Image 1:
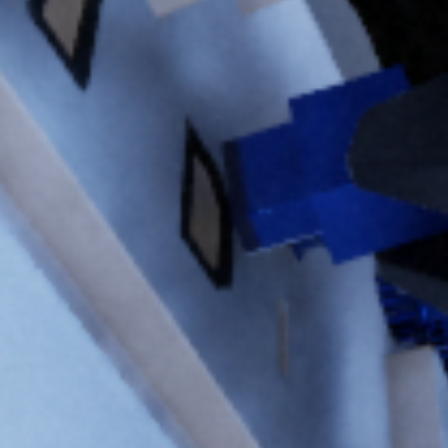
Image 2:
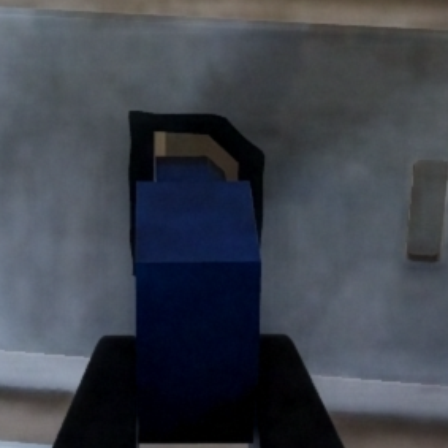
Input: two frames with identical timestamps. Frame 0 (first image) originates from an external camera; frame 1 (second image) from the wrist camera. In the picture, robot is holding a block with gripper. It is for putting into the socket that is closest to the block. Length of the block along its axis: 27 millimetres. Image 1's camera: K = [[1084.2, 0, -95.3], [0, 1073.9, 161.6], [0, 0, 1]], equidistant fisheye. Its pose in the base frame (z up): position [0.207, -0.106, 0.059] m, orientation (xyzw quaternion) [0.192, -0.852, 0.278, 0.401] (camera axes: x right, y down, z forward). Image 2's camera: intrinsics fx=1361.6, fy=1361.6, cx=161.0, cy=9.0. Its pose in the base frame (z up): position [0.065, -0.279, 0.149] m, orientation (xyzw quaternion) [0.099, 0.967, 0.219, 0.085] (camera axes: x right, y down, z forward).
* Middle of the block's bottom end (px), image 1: [235, 202]
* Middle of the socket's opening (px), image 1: [209, 211]
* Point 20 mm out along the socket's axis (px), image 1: [348, 164]
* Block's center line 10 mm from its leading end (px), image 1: [307, 180]
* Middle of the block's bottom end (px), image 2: [189, 220]
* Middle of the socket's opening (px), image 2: [195, 200]
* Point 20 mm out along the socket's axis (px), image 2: [176, 307]
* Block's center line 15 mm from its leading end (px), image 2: [193, 290]
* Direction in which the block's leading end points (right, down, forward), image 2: [-0.01, -0.35, 0.94]
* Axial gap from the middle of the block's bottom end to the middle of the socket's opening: 3.9 mm
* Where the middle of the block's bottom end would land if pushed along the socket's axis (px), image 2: [193, 201]
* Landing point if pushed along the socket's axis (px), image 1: [208, 211]
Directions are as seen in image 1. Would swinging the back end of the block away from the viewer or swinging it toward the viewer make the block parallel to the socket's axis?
Toward
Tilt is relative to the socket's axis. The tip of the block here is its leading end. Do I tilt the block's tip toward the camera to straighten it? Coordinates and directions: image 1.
No.
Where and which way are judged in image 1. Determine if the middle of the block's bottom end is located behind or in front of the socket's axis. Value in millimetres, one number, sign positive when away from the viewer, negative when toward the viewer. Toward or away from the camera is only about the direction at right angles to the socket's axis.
-0.3
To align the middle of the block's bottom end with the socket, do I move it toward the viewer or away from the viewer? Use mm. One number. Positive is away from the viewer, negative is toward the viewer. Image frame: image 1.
+0.3
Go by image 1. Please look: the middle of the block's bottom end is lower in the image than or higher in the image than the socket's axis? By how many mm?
0.1 mm higher
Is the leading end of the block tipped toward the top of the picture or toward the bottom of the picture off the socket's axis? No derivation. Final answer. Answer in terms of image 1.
Up
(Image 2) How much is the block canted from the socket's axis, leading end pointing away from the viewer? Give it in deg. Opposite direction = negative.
+7
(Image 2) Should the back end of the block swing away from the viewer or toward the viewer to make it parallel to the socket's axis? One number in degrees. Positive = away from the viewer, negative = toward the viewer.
+7
